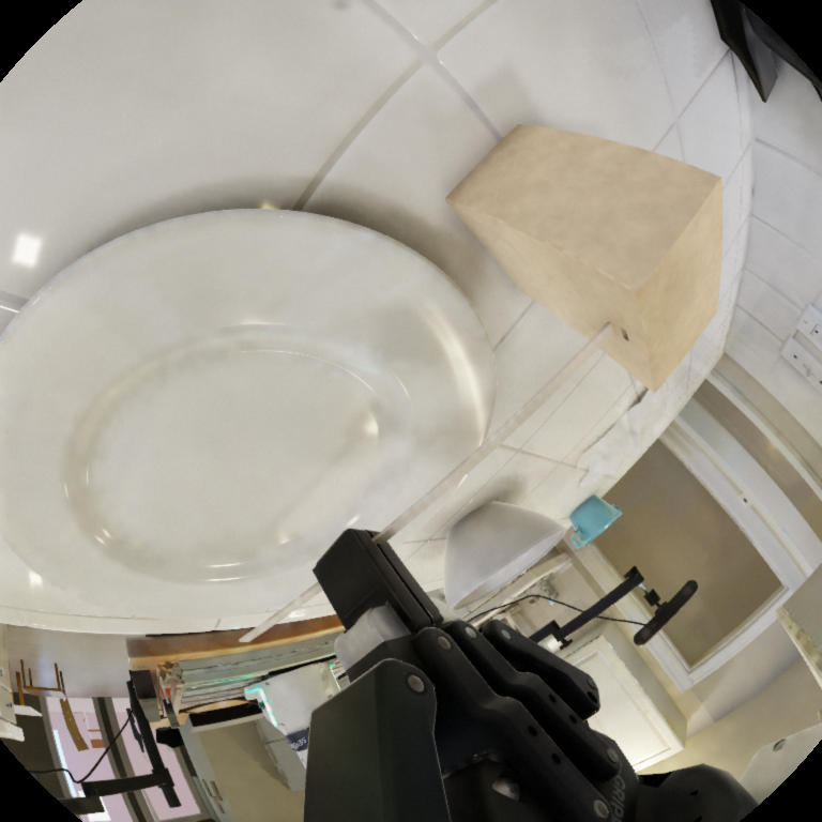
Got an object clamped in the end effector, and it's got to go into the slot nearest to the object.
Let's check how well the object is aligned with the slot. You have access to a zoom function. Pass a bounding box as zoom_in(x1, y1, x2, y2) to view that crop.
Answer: zoom_in(530, 300, 650, 420)
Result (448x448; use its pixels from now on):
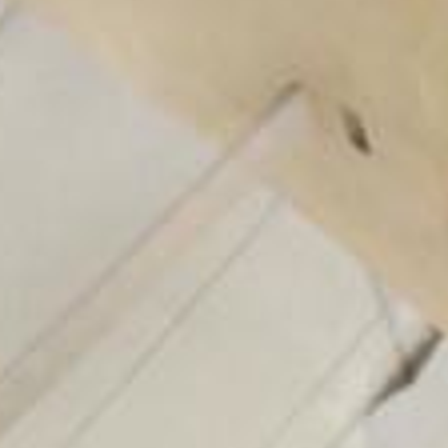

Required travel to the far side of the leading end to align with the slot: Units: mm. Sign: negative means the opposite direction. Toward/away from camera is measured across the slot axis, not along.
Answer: -1.6

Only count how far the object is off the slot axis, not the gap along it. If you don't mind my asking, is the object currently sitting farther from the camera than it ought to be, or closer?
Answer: farther

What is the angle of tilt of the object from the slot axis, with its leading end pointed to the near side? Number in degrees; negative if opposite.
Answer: -5

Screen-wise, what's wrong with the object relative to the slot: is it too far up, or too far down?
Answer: It's too far up on the screen.

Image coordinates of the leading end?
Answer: (303, 103)

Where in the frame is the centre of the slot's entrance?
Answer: (354, 129)

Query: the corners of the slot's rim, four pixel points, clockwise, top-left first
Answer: (336, 99), (360, 116), (371, 158), (349, 141)

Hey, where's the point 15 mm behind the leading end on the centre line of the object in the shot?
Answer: (165, 243)

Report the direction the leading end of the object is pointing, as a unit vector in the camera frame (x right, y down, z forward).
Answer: [0.70, -0.68, -0.21]

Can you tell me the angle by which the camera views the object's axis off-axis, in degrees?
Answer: 70

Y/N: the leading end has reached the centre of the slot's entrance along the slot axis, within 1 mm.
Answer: Yes

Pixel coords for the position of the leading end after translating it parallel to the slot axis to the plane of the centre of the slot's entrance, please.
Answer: (309, 95)

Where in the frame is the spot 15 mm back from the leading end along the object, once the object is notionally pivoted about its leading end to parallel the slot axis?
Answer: (172, 253)

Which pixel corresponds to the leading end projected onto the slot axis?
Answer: (348, 137)

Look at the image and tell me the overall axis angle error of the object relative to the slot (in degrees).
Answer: 6

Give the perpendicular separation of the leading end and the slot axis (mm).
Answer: 4.4
